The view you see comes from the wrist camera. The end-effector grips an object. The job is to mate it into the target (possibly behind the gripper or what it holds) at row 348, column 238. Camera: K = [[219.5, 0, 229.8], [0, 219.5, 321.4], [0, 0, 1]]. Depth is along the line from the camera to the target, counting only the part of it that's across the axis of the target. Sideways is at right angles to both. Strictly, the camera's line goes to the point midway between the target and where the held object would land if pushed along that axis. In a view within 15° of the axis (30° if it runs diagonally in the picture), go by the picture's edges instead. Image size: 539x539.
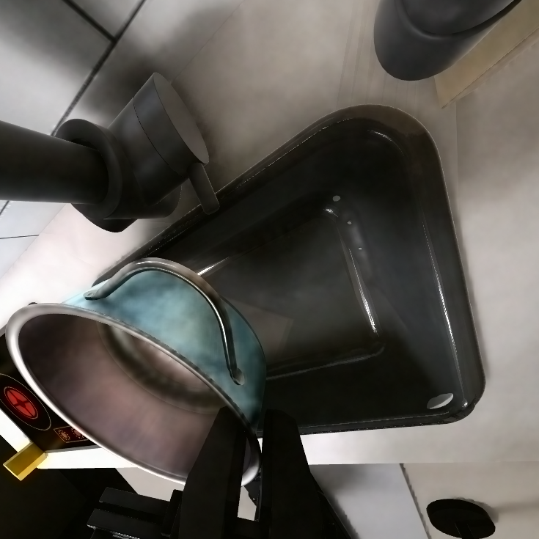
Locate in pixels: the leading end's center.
[182, 346]
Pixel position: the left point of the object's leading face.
[118, 306]
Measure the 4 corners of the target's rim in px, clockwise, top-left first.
[79, 300], [394, 85], [473, 418], [182, 442]
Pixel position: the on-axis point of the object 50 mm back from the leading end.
[132, 415]
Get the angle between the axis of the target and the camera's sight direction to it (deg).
36.3°
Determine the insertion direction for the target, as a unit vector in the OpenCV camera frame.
[0.31, -0.42, 0.85]
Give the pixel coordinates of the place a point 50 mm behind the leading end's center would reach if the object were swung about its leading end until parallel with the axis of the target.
[127, 404]
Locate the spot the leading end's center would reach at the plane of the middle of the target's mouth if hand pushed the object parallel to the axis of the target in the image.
[197, 330]
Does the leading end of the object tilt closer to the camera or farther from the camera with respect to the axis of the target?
Closer
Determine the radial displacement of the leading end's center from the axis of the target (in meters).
0.0322 m
